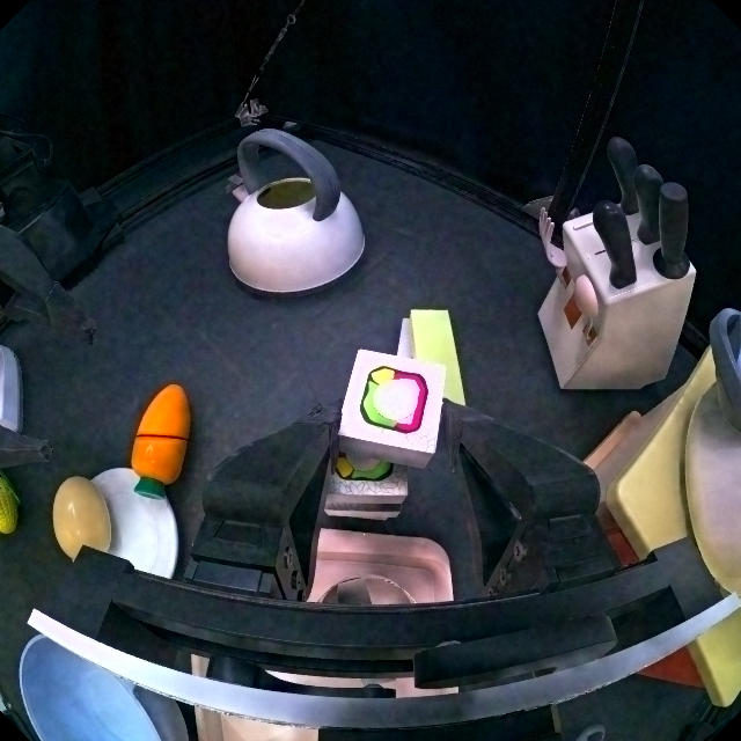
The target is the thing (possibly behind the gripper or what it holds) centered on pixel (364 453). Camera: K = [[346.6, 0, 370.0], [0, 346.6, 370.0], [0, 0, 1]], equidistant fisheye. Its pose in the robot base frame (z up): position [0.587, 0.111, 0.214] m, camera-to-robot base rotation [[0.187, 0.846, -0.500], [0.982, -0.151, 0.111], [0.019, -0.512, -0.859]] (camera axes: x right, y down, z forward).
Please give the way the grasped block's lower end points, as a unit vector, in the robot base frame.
[-0.02, 0.00, -1.00]
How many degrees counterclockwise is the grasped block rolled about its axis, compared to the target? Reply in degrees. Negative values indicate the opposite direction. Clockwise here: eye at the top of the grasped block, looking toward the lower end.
-11
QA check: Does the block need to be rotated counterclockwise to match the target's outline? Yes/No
Yes
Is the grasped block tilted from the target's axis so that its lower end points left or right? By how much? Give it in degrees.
0 degrees
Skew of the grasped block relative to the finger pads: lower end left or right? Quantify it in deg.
0 degrees
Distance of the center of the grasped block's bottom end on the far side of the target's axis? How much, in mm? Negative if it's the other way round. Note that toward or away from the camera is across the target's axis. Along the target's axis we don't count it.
15.3
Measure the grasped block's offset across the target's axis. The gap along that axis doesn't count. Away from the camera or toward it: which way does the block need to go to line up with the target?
toward
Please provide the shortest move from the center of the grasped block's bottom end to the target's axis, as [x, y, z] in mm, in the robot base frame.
[11.7, -13.8, 0.0]
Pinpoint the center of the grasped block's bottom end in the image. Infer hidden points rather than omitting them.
[390, 420]
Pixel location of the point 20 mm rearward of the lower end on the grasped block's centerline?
[393, 401]
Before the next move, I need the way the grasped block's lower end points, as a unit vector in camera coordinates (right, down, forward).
[-0.02, 0.50, 0.87]
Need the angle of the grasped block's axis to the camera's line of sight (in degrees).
22 degrees
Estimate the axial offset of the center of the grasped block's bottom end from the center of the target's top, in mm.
3.7 mm
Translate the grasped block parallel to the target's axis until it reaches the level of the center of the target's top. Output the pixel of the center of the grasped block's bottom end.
[389, 423]
